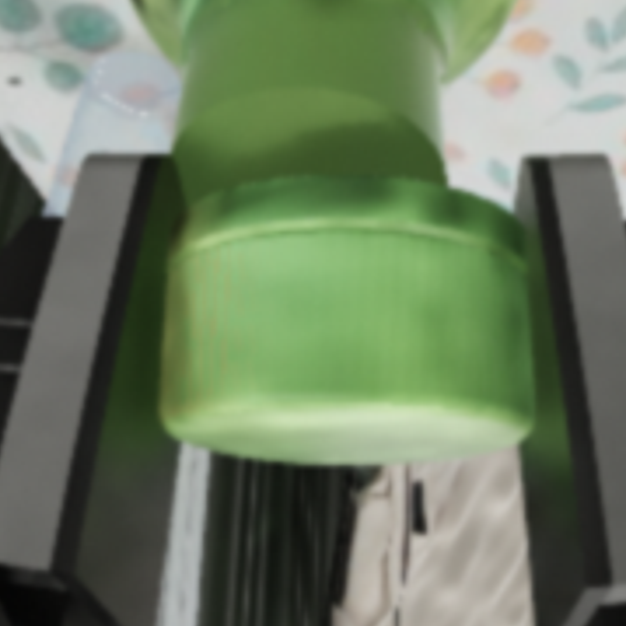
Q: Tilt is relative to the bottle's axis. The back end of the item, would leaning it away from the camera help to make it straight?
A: No
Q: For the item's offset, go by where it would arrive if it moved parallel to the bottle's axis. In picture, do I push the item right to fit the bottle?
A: No
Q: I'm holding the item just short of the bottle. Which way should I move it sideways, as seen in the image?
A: Left.
